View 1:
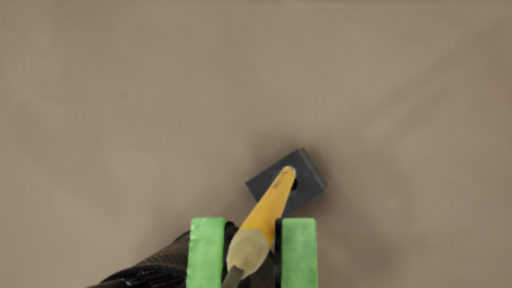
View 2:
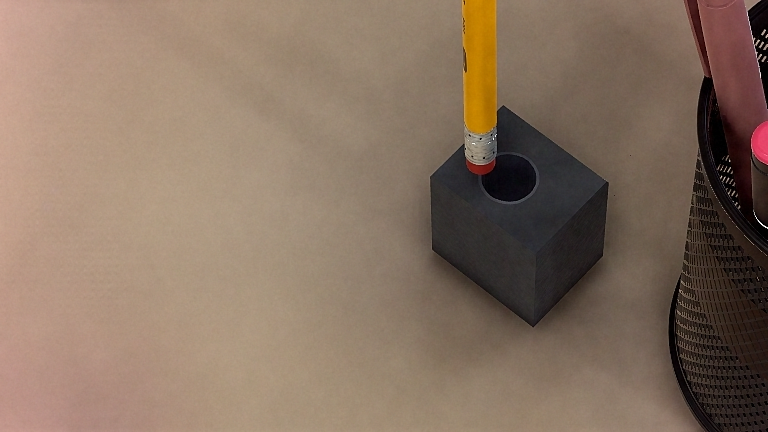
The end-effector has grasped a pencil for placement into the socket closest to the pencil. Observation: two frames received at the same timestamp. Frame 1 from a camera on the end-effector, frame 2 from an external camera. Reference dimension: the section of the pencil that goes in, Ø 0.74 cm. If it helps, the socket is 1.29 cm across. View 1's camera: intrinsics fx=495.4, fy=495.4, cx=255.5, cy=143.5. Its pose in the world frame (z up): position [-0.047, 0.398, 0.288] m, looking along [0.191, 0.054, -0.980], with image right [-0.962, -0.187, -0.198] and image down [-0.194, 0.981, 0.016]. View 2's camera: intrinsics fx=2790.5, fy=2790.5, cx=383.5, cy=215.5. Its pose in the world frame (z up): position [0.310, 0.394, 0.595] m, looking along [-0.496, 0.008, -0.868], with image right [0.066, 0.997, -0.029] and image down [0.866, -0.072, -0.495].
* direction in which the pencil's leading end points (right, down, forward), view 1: [0.11, -0.03, 0.99]
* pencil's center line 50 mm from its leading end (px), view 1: (283,183)
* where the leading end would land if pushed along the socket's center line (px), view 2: (480,174)
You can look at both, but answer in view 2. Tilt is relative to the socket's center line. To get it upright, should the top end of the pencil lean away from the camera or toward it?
toward
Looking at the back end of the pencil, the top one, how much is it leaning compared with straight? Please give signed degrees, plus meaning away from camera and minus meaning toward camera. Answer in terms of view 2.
+5°
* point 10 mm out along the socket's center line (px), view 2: (509,155)
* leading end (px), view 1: (289,172)
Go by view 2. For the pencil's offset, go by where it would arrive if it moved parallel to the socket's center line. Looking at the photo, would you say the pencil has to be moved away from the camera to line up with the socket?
No
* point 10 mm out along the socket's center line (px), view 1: (282,185)
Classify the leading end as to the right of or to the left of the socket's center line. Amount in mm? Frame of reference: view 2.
left, 6.5 mm
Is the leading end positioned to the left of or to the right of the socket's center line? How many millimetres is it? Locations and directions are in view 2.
left, 6.5 mm
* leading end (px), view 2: (480,164)
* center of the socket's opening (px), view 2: (508,177)
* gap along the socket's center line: 4.7 mm
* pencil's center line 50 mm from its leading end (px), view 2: (479,29)
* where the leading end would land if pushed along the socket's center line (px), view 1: (290,171)
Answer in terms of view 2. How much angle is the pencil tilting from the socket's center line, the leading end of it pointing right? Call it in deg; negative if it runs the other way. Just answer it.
+1
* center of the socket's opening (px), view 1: (285,183)
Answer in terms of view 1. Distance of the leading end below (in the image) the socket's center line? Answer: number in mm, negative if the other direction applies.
-6.0
